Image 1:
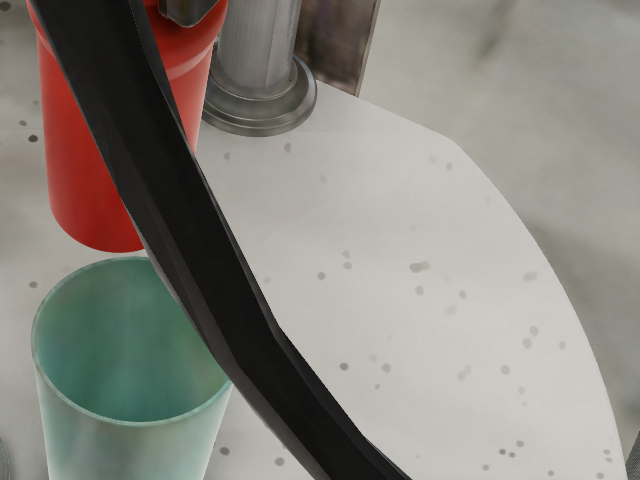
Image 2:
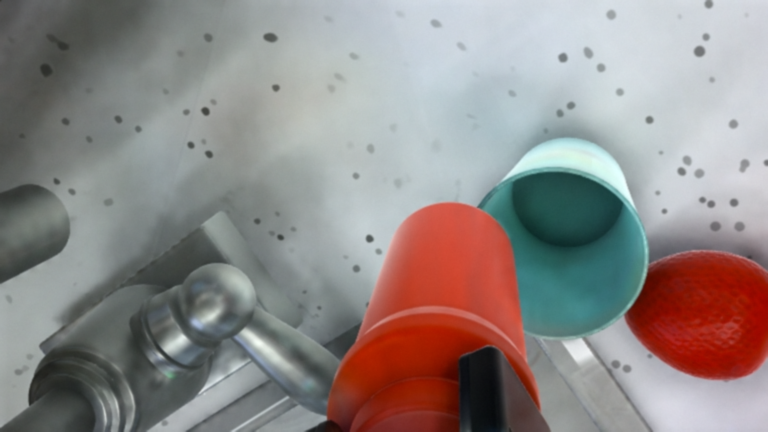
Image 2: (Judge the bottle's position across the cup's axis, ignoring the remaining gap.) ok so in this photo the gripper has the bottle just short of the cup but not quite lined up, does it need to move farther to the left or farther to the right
farther to the right
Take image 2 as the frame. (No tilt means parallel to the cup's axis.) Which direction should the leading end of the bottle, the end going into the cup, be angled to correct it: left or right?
right
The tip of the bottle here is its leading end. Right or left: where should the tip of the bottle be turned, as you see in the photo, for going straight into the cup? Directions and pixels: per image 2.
right
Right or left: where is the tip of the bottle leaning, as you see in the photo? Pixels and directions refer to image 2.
left
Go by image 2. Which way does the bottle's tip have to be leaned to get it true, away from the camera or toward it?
Away
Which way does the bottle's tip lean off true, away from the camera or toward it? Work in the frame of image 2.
Toward
